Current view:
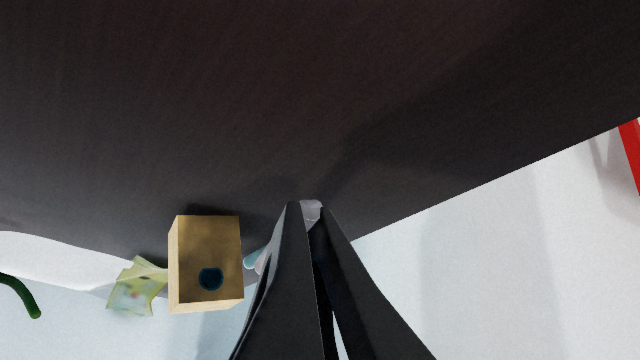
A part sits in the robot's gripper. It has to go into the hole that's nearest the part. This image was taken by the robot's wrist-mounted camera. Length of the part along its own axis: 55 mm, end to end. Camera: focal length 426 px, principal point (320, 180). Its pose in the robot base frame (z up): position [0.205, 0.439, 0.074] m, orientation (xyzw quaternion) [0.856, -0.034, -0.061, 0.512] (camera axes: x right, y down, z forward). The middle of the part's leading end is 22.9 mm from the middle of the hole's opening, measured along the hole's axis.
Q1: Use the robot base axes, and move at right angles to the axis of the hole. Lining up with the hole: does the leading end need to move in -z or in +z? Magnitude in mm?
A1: 2.3 mm +z

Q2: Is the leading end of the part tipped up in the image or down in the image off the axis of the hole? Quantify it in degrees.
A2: 3 degrees down

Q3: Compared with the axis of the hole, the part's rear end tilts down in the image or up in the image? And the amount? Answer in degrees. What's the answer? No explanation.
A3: 3 degrees up
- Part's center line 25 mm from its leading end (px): (281, 244)
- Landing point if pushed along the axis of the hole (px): (246, 278)
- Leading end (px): (263, 266)

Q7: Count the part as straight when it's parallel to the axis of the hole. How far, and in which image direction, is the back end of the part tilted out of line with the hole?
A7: 5° to the left

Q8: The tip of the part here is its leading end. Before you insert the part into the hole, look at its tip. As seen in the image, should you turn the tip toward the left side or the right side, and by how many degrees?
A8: The left side, 5 degrees

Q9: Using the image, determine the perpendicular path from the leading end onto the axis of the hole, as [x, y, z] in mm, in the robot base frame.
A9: [-12.6, 8.0, 2.3]
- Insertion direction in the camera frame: [-0.43, 0.40, 0.81]

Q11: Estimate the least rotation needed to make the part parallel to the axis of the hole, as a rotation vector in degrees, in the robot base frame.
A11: [2, -1, -5]
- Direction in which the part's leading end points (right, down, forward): [-0.34, 0.46, 0.82]
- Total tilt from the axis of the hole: 6 degrees
